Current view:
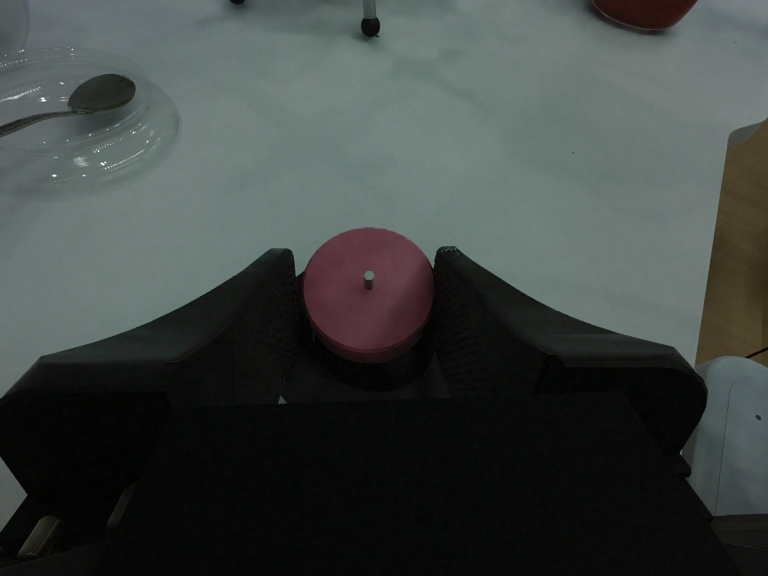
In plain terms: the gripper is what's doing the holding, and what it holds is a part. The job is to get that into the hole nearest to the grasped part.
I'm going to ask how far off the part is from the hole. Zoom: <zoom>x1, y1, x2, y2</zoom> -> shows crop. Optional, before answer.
<zoom>230, 200, 490, 460</zoom>
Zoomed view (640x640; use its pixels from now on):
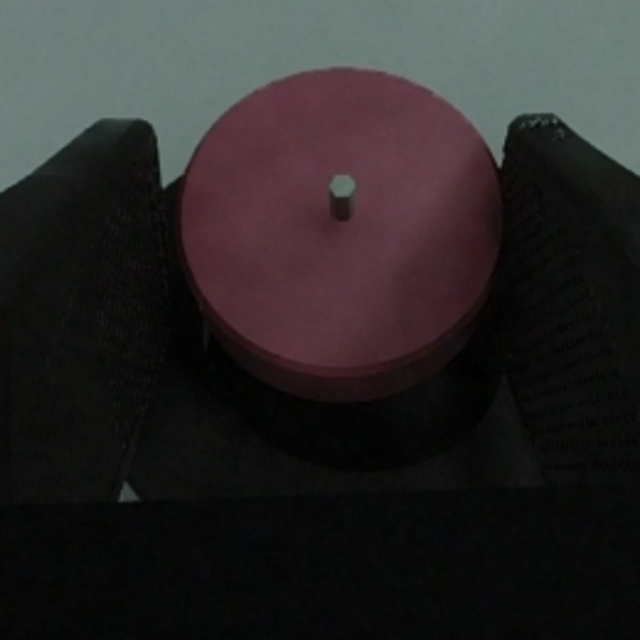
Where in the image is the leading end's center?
(343, 253)
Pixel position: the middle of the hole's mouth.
(357, 329)
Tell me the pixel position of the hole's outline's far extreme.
(381, 212)
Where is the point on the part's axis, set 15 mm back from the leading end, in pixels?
(342, 204)
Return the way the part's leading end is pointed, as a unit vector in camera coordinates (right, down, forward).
[-0.02, 0.38, 0.93]
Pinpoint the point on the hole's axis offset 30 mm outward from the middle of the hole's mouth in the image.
(393, 175)
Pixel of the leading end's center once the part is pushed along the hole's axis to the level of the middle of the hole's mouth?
(336, 293)
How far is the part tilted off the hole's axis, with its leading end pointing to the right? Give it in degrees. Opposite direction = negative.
4
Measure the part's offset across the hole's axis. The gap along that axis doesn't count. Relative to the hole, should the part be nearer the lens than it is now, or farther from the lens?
Nearer
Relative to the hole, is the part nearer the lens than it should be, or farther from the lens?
Farther
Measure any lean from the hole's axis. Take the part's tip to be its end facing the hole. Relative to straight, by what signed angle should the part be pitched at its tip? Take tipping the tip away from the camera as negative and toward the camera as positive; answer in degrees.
+16°
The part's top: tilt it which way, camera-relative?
Away from the camera.
